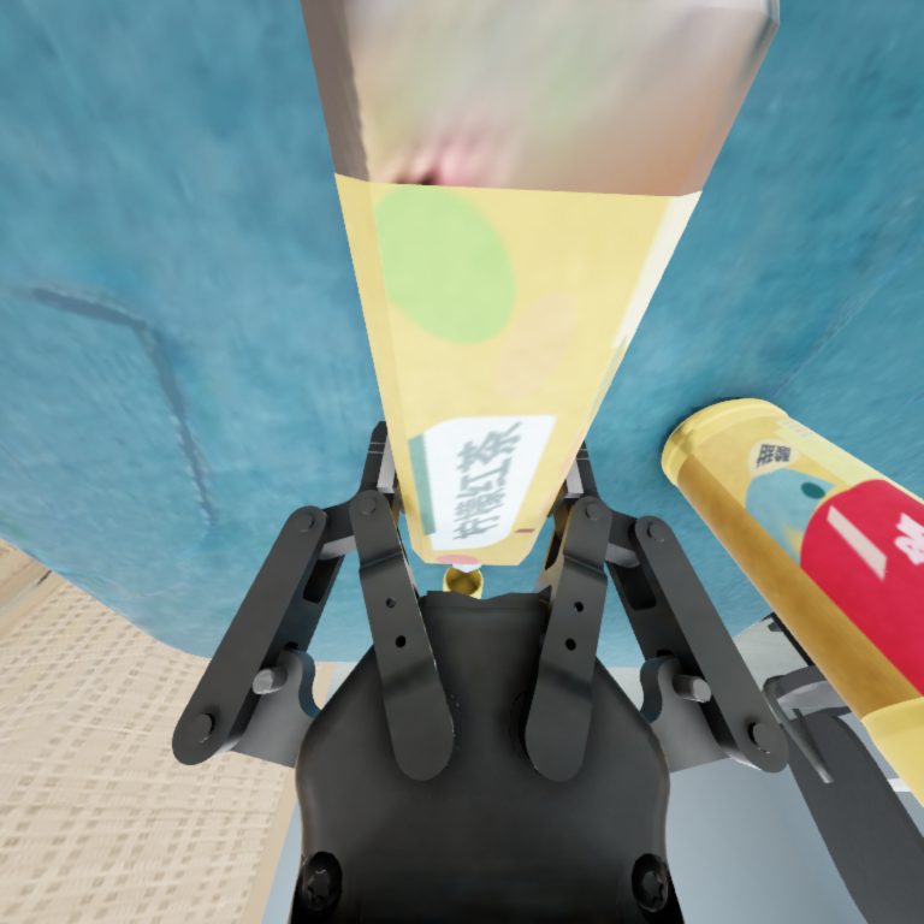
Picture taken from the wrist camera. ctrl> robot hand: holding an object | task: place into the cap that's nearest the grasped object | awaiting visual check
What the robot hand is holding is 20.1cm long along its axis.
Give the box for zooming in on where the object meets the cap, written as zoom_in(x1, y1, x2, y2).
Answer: zoom_in(360, 470, 560, 670)
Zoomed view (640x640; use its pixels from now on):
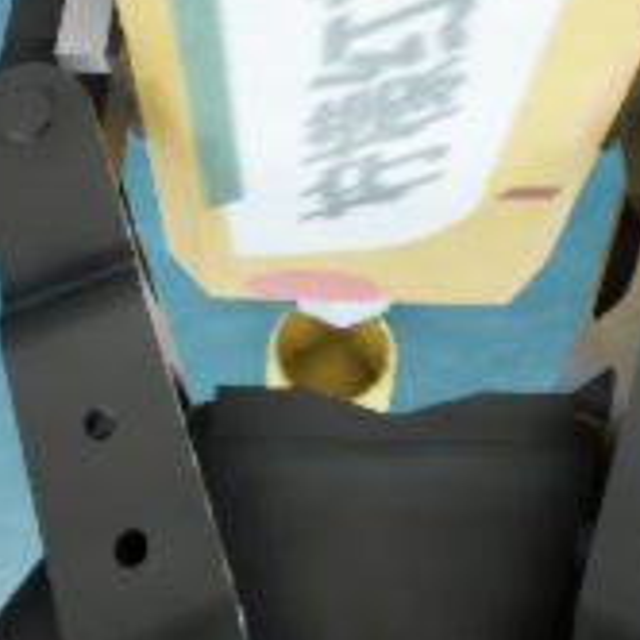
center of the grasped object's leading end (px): (342, 269)
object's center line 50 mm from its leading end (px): (356, 141)
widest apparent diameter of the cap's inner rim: 111 px
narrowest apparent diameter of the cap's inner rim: 101 px
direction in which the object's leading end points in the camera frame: [-0.03, 0.65, 0.76]
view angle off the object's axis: 24 deg
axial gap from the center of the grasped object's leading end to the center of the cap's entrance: 3.56 cm
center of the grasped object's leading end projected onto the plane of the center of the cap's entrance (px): (333, 361)
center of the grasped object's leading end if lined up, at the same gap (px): (340, 255)

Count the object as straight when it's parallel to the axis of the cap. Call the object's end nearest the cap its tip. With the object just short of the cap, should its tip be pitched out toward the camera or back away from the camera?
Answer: Out toward the camera

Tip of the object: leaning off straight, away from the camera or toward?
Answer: Away
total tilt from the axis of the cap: 11 deg
